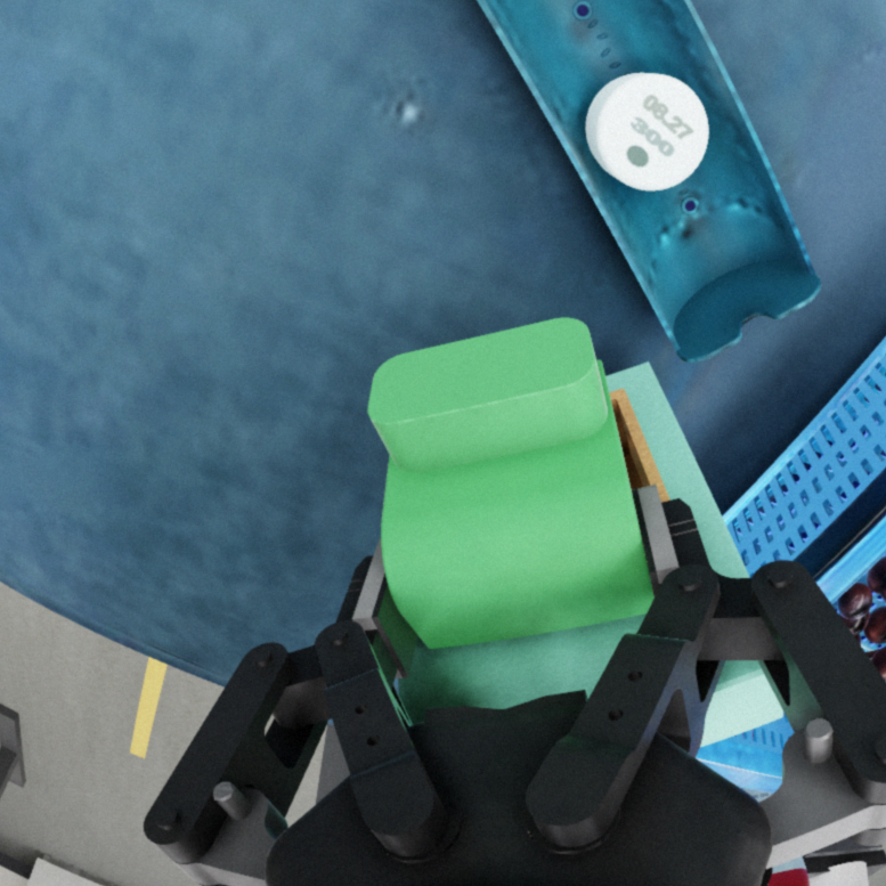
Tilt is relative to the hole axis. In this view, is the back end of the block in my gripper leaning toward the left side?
No
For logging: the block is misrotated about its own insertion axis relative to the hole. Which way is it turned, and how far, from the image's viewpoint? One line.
clockwise 6 degrees
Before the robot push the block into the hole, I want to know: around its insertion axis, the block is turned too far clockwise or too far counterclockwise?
Too far clockwise
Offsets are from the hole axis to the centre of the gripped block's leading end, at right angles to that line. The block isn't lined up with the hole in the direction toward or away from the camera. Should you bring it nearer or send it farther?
Farther
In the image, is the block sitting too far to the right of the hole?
No
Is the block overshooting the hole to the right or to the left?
left
